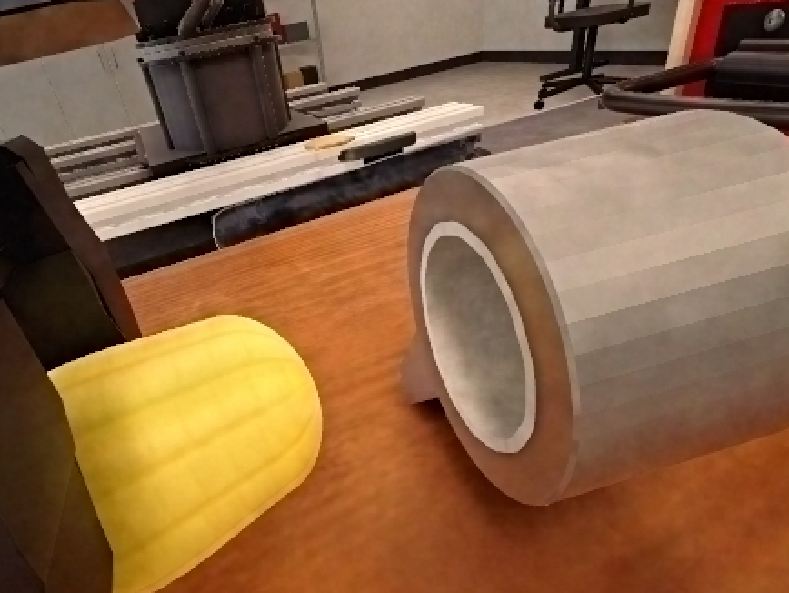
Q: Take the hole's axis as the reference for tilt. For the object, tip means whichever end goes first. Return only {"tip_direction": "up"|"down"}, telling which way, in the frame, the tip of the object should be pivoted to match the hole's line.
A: {"tip_direction": "down"}
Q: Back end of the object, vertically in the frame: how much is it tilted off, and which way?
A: 10°, down
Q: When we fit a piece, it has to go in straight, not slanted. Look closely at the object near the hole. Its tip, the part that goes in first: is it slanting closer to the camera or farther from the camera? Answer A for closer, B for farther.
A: B
